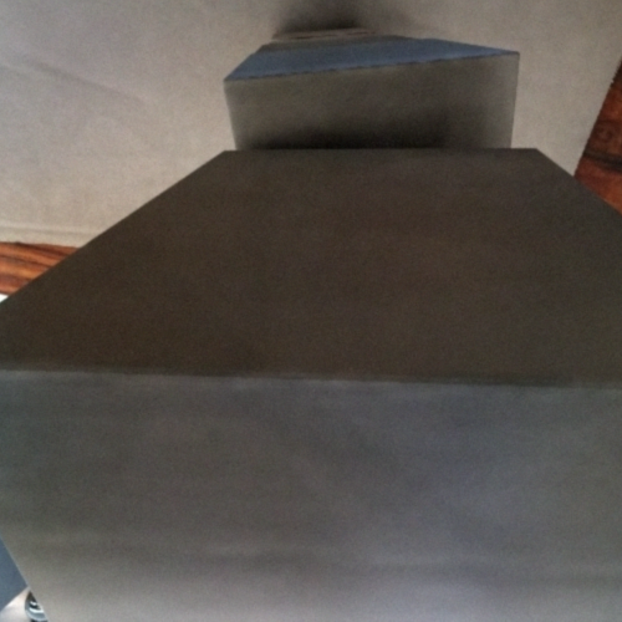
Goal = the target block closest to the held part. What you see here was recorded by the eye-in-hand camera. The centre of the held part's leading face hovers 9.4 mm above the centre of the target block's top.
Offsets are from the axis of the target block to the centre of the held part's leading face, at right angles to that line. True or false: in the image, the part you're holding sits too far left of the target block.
True

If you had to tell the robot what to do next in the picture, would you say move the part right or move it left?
I'd say move it right.

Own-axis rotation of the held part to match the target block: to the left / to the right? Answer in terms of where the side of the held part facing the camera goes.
Left

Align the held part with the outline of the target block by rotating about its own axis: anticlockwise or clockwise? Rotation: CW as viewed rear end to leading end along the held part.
Anticlockwise

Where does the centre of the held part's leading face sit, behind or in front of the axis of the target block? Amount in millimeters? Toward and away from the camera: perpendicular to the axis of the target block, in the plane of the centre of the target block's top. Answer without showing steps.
12.0 mm behind

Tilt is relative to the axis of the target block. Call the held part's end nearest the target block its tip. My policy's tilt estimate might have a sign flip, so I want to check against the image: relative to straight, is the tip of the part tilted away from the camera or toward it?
The tip is tilted away from the camera.

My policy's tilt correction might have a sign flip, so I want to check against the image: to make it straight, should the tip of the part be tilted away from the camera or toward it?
The tip should be tilted toward the camera.

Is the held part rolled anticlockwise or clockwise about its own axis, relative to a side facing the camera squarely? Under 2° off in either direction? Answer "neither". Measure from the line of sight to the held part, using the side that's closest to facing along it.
Anticlockwise

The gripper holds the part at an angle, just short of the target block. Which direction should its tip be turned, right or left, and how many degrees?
Left, 10 degrees

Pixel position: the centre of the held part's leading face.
[376, 286]

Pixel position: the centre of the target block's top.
[382, 209]

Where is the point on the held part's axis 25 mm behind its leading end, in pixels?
[372, 368]

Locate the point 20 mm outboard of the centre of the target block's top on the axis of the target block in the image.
[404, 254]

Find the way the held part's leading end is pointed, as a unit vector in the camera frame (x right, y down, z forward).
[0.07, -0.40, 0.92]

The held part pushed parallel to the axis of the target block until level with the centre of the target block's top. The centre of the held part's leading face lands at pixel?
[369, 263]

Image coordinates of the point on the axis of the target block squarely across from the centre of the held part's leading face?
[391, 228]
